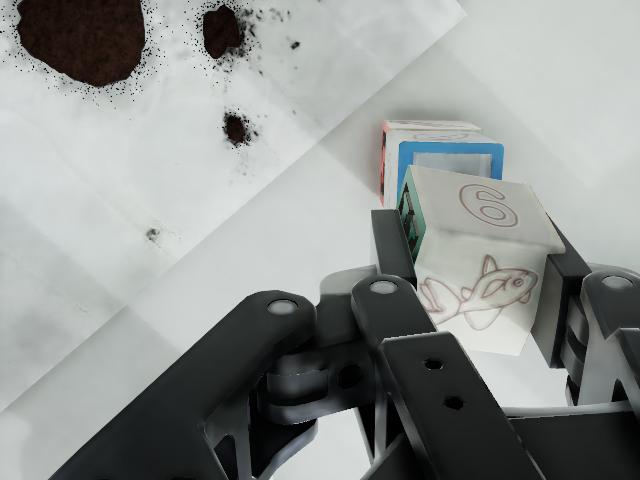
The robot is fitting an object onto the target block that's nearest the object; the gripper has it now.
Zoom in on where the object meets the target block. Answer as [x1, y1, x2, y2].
[330, 100, 570, 340]
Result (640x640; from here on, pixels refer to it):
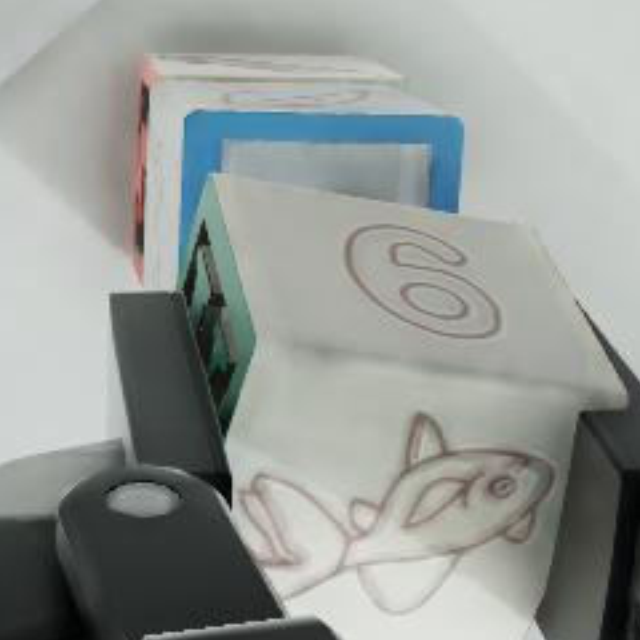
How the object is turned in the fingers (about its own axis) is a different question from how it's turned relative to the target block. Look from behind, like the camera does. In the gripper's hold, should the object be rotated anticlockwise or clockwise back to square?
It should be rotated anticlockwise by 11.8 degrees.
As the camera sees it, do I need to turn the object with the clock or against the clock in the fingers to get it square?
against
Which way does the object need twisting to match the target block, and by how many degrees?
Counterclockwise, 9.4°
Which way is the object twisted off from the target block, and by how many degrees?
Clockwise, 9.4°
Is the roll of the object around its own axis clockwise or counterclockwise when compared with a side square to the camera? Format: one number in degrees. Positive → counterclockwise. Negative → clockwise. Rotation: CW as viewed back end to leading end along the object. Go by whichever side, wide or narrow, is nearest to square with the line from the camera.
-32.2
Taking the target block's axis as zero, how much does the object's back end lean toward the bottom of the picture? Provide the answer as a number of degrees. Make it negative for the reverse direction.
16.8
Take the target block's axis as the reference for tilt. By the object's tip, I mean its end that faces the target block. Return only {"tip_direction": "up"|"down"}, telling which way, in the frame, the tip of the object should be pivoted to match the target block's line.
{"tip_direction": "down"}
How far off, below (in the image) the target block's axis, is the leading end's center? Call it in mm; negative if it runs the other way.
2.7
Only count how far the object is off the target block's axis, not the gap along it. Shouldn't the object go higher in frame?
Yes
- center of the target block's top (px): (317, 249)
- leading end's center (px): (324, 335)
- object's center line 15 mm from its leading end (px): (354, 423)
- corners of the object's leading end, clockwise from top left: (208, 167), (530, 221), (427, 485), (131, 441)
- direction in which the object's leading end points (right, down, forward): [-0.02, -0.53, 0.85]
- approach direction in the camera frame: [-0.01, -0.26, 0.96]
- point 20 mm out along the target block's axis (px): (356, 291)
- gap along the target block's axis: 26.5 mm
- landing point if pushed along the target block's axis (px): (275, 274)
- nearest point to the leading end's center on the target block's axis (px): (371, 306)
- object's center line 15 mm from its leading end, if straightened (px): (358, 377)
